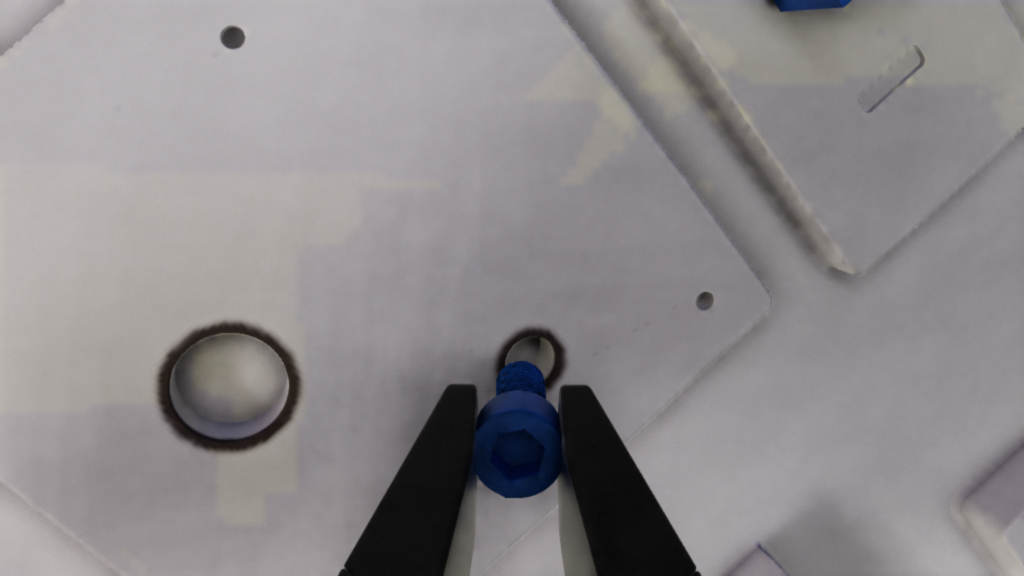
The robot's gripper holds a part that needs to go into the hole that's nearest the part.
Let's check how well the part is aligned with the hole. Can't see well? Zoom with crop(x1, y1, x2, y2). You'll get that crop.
crop(410, 280, 630, 500)
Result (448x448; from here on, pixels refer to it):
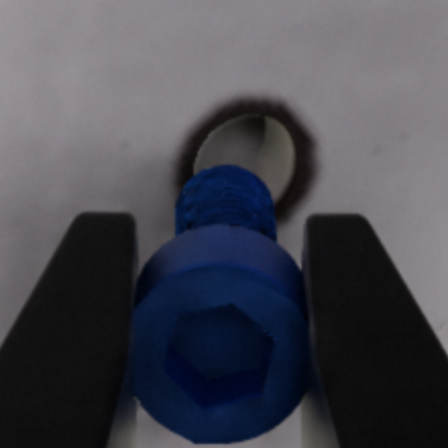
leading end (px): (225, 210)
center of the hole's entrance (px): (246, 170)
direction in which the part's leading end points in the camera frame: [0.02, -0.23, 0.97]
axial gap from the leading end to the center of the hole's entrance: 8 mm
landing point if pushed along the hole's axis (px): (201, 179)
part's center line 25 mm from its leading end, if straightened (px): (321, 336)
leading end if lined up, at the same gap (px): (272, 200)
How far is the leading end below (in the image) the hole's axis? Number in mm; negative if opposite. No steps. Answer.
0
